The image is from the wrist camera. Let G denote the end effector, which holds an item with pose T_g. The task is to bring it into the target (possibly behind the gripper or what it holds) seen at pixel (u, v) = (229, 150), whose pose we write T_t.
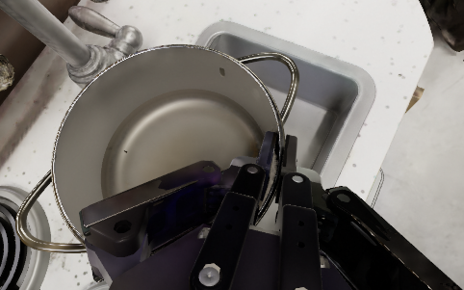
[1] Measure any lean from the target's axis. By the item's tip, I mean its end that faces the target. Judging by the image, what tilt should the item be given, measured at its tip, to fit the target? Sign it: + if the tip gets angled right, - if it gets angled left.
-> 4°
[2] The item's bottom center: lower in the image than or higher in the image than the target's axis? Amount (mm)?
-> lower, 29 mm
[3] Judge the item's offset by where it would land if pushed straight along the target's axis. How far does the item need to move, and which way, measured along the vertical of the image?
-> 29 mm toward the top
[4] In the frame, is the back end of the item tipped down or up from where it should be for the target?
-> up
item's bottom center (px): (188, 170)
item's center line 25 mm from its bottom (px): (180, 161)
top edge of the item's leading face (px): (191, 106)
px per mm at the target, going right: 1.1
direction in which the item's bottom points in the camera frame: [0.10, 0.35, 0.93]
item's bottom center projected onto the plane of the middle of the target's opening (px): (206, 183)
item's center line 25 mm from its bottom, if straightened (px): (177, 162)
